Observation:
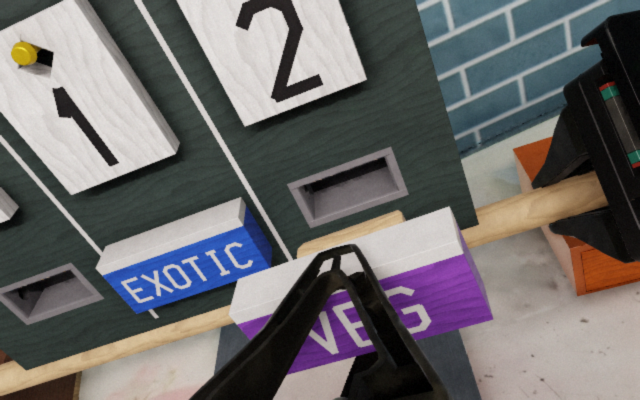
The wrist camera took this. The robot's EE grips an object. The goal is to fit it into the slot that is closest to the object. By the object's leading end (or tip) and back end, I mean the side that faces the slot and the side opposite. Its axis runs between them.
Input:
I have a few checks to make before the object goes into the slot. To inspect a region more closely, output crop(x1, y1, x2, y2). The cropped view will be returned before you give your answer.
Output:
crop(180, 0, 550, 370)
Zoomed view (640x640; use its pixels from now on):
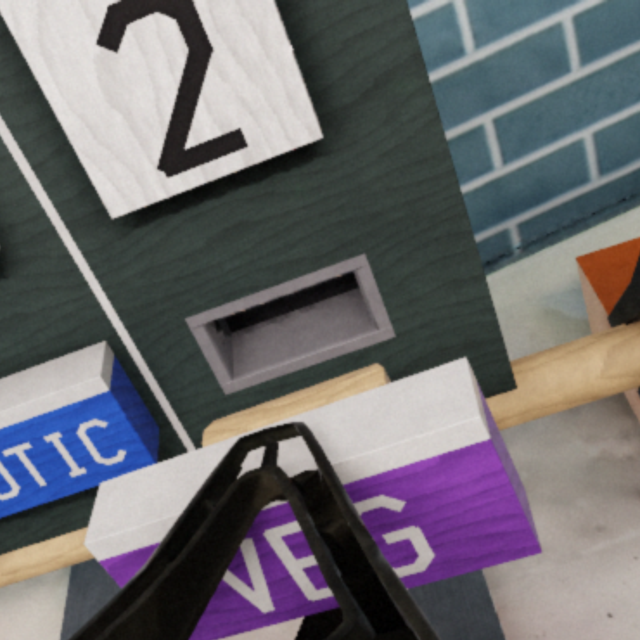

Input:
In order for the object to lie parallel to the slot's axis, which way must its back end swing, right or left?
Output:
Right

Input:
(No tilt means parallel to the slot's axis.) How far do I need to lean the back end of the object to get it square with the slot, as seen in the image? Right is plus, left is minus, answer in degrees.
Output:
5.7°

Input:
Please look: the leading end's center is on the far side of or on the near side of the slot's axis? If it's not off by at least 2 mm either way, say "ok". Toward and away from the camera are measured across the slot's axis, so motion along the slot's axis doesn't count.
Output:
Near side

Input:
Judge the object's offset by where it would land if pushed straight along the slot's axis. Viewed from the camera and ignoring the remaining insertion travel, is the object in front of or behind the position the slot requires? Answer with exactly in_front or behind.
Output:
in_front

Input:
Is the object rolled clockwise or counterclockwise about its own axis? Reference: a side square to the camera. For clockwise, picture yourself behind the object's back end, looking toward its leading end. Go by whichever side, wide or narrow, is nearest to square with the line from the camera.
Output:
Counterclockwise

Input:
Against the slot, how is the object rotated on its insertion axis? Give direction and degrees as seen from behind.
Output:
Anticlockwise 4.9°

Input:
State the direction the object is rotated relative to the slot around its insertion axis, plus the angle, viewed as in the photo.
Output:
counterclockwise, 4.9°
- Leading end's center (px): (308, 418)
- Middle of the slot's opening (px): (291, 327)
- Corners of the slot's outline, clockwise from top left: (204, 324), (354, 271), (377, 330), (233, 380)
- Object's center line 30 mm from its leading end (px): (308, 523)
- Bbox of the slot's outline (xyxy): [204, 271, 377, 380]
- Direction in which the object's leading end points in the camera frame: [0.06, -0.58, 0.81]
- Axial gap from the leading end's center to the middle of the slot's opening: 54 mm
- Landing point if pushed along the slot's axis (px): (287, 284)
